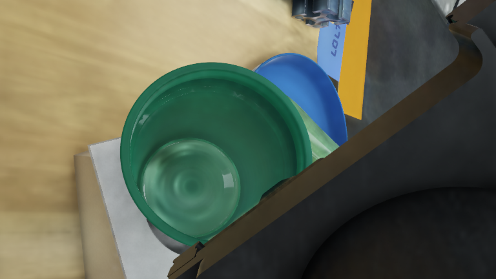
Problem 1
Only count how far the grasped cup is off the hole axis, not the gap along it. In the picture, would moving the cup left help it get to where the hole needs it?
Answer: No
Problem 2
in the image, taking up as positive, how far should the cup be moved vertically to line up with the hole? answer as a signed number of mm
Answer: -7 mm
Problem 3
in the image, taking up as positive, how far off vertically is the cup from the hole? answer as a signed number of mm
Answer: +7 mm
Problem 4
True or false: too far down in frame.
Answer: False
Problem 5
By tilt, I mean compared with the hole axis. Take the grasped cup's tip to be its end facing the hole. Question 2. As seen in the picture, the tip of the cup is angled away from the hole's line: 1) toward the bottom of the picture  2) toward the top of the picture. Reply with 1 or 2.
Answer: 1
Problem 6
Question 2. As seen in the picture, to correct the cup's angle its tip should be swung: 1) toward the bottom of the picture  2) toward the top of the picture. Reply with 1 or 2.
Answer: 2
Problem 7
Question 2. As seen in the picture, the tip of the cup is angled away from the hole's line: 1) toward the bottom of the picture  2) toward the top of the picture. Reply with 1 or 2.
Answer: 1
